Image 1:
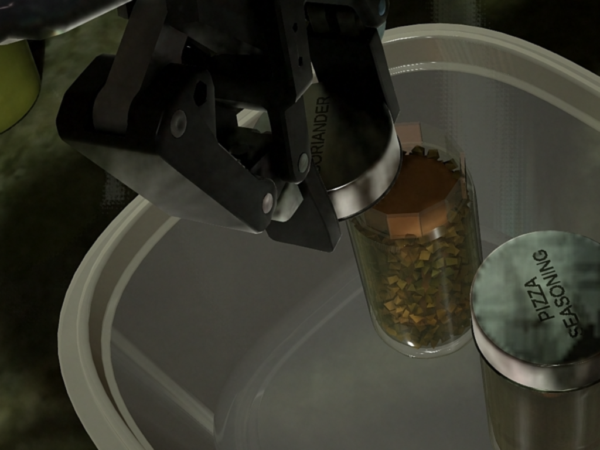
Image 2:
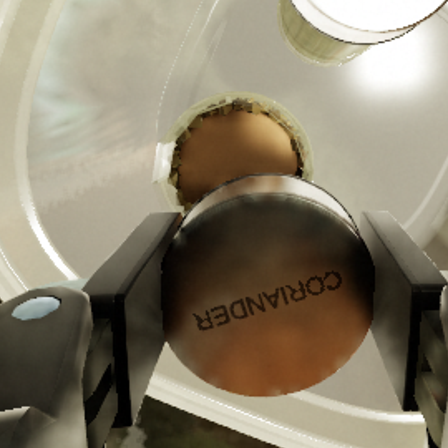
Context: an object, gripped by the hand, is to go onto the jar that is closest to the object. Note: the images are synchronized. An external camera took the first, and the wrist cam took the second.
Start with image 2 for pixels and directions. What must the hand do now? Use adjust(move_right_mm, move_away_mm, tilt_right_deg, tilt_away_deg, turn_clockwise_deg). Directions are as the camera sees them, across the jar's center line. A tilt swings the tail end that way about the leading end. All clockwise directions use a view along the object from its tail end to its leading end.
adjust(-11.8, -18.4, -1, -3, 0)
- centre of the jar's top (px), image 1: (403, 168)
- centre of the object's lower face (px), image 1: (329, 165)
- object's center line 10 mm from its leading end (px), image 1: (322, 144)
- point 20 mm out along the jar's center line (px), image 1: (395, 125)
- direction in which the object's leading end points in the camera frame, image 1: [0.23, 0.59, 0.78]
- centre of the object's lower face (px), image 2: (268, 267)
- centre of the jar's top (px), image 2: (233, 176)
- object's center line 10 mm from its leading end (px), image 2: (268, 288)
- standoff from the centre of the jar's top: 4.7 mm
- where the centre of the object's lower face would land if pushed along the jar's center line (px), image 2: (268, 259)
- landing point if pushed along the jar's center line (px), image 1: (332, 175)

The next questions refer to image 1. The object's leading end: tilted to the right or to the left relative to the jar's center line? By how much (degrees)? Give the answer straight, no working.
3° right

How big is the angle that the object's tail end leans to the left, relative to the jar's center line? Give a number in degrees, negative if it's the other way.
+3

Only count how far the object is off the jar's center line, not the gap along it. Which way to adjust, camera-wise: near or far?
Near.
